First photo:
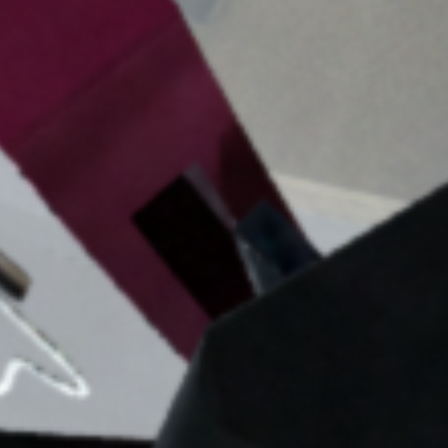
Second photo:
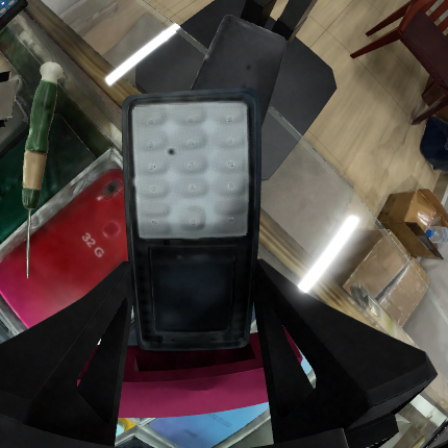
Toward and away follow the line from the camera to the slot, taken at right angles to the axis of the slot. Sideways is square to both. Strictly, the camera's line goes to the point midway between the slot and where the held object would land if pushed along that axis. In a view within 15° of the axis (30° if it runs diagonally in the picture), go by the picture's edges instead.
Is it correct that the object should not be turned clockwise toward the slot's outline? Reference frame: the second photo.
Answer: Yes
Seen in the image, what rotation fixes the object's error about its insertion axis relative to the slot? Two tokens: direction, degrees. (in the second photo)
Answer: anticlockwise 5.8
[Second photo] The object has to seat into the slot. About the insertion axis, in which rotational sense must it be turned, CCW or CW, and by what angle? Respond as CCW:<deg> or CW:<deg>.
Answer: CCW:5.8
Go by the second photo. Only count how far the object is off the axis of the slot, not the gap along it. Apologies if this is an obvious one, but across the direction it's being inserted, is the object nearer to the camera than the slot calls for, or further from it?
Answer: further
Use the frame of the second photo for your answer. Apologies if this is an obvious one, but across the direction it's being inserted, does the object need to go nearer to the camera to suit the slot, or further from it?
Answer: nearer
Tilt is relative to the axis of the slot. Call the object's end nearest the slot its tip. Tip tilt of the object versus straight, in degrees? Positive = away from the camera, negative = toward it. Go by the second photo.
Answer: -5.6°
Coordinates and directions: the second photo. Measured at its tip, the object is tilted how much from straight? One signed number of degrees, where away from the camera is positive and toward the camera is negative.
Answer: -5.6°
